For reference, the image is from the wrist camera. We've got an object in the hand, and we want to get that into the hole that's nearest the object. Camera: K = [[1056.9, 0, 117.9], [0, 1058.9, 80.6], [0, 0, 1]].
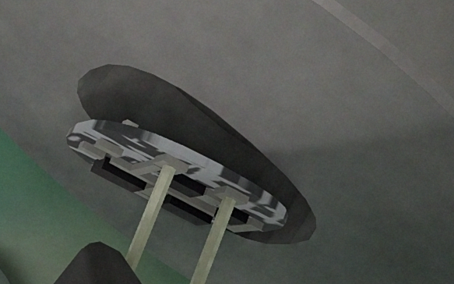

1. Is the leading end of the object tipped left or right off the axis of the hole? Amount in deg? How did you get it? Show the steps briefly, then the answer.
Leading end at (181, 163)
10 mm back along its center line: (148, 244)
If it were straight, that would be at (131, 233)
The difference has a component of 19.7 px right
At about 9.18 px/mm, that's 19.7 / 9.18 = 2.1 mm
Its rear end leans asin(2.1 / 10) = 12° that way, so its leading end points left
Answer: Left, 12°
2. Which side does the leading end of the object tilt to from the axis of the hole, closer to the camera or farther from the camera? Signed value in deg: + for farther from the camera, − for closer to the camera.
-5
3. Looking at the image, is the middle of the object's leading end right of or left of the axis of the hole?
Left
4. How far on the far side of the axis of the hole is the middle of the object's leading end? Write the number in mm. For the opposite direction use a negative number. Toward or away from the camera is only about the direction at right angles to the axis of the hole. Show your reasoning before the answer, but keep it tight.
Leading end at (181, 163), hole at (191, 159)
Gap along the axis ≈ 1.8 mm
Pushed straight in, it lands at (189, 150)
Its miss has a component of 5.4 px closer to the camera
Scale that way ≈ 3.18 px/mm
Offset = 5.4 / 3.18 = 1.7 mm
Answer: -1.7
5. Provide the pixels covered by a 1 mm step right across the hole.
8.7
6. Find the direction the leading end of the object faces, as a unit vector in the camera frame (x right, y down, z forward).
[0.38, -0.87, 0.31]
